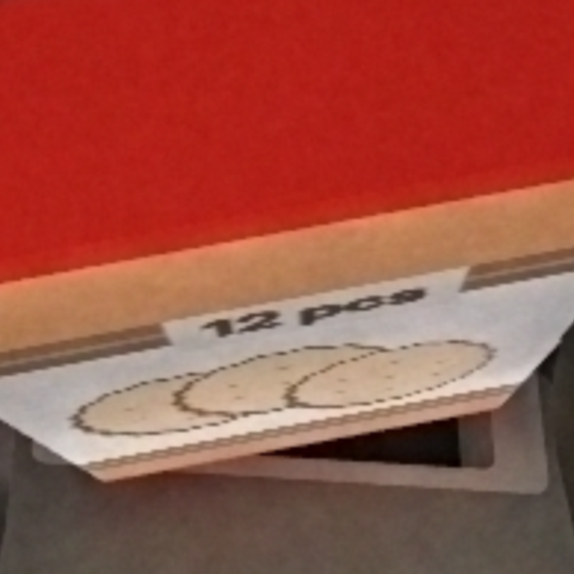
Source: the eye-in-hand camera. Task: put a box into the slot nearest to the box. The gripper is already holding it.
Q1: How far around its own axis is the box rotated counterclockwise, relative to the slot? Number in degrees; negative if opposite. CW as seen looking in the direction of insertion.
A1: +14
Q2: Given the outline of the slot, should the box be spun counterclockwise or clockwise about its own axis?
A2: Clockwise
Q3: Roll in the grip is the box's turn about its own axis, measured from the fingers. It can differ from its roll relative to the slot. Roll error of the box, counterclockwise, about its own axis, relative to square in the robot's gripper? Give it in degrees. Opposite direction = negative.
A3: +8
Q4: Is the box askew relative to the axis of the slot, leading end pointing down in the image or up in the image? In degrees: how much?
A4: 0°
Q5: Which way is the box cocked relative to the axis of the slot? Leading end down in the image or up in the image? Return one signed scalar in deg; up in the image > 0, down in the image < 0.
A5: 0
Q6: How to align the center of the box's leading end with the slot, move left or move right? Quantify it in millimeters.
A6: 0 mm
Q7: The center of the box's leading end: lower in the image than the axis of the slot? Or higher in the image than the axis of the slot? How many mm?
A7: 0 mm
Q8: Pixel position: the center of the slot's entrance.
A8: [284, 373]
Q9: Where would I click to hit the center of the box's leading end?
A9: [282, 368]
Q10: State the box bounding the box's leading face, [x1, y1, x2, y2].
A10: [75, 258, 501, 486]
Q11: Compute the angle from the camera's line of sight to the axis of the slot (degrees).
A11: 13
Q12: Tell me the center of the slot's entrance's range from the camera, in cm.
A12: 12.2 cm
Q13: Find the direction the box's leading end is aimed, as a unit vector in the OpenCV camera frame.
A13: [0.05, 0.39, 0.92]
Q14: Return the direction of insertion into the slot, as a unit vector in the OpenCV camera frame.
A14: [0.05, 0.40, 0.92]
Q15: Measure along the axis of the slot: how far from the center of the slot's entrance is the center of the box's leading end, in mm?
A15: Unclear when looking along the axis: probably 0 to 8 mm. A side view would settle it.
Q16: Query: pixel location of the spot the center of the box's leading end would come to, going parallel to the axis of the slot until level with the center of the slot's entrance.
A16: [283, 369]
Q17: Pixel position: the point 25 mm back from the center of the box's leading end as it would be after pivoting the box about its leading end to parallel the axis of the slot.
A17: [274, 309]
